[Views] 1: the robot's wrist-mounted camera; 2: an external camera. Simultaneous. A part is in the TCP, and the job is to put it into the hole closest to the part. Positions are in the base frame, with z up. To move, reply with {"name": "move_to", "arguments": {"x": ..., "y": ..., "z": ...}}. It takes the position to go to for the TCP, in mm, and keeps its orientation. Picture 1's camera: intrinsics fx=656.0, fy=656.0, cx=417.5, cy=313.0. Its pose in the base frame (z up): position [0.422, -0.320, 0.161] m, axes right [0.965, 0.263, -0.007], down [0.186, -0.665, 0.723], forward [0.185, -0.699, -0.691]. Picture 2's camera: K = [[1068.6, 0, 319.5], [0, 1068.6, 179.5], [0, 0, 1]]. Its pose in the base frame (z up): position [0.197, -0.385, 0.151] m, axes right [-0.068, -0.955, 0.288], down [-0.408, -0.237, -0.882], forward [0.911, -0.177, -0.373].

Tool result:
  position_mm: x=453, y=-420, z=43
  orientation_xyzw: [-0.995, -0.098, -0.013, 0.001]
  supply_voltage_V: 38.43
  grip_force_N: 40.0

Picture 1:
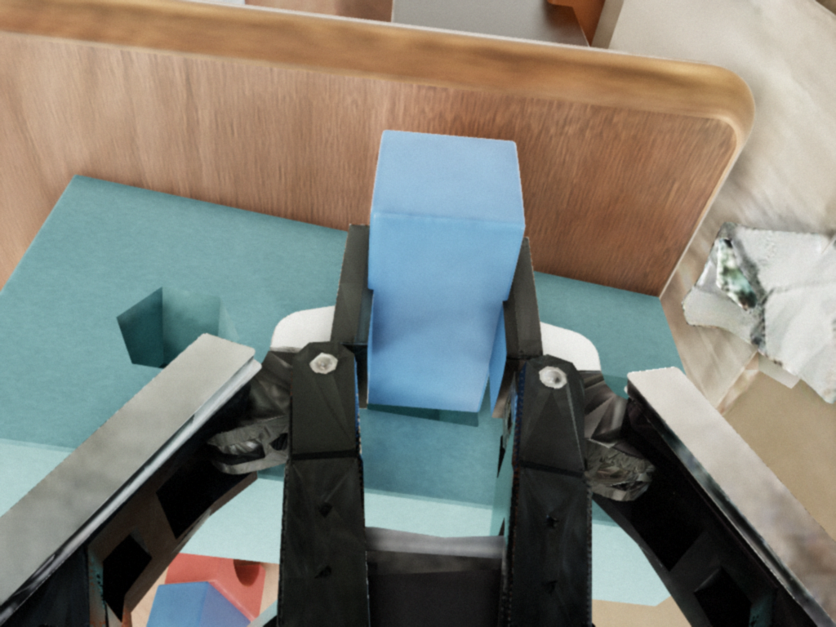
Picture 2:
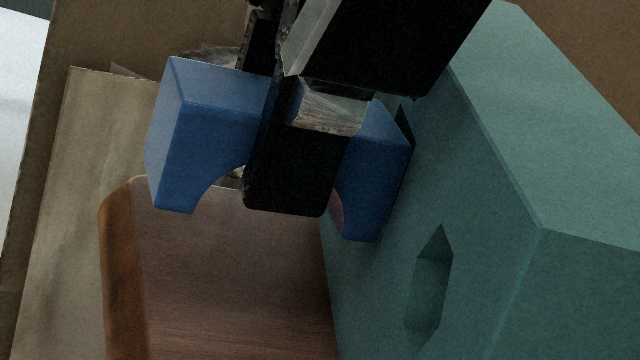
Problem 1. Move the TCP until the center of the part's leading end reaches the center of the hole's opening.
{"name": "move_to", "arguments": {"x": 453, "y": -423, "z": 43}}
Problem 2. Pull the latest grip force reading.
40.0 N
